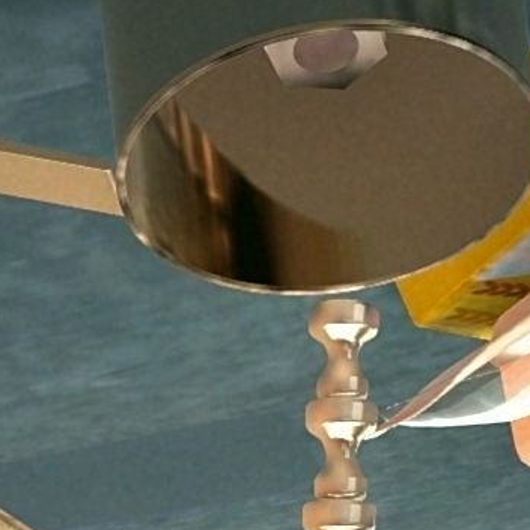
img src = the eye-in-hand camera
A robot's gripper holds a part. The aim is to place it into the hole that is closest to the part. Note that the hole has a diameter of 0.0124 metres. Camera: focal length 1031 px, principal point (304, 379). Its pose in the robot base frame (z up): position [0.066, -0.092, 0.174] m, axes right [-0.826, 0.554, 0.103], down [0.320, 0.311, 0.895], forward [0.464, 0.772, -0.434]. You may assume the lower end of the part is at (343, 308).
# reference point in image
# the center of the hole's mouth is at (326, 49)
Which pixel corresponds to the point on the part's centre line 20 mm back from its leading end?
(341, 427)
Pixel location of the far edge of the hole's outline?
(329, 72)
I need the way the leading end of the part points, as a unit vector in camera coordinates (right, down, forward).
[0.02, -0.97, 0.24]
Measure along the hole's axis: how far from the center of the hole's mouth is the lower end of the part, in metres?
0.055 m
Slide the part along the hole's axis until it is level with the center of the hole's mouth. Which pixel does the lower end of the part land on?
(308, 54)
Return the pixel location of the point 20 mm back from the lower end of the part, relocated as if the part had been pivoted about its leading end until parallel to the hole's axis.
(359, 419)
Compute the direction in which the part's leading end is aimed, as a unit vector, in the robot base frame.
[-0.22, -0.10, -0.97]
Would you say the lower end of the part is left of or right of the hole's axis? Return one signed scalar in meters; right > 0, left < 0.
-0.003
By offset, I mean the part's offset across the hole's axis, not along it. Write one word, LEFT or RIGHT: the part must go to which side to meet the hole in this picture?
RIGHT
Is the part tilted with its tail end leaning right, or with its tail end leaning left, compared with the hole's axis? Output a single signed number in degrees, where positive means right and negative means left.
-8
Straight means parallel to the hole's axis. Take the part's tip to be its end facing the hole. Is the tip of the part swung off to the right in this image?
Yes.
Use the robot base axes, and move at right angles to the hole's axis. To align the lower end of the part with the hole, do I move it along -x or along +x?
-x
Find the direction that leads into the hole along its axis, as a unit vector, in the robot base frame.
[0.00, 0.00, -1.00]
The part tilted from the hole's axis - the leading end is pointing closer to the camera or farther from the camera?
Closer
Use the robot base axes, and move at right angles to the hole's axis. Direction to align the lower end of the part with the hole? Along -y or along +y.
+y
